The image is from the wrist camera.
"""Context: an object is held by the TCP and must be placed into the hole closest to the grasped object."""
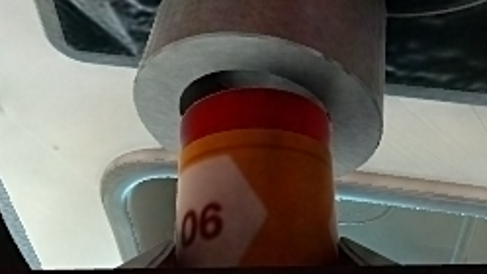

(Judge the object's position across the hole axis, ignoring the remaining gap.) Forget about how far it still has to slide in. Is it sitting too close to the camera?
Yes
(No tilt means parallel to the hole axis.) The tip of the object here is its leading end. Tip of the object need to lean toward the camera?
No
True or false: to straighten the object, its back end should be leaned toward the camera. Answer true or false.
true
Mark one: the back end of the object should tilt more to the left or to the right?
left
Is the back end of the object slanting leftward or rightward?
It slants rightward.
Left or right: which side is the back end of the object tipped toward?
Right
